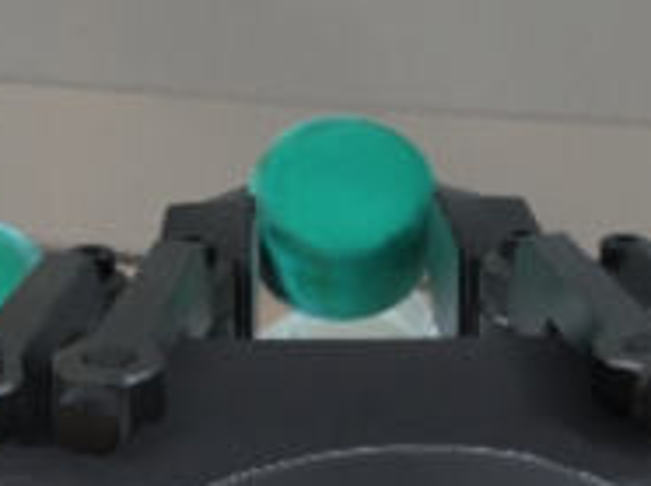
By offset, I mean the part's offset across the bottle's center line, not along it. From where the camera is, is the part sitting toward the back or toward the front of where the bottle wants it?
back
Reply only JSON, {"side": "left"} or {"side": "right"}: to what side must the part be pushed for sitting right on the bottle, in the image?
{"side": "right"}
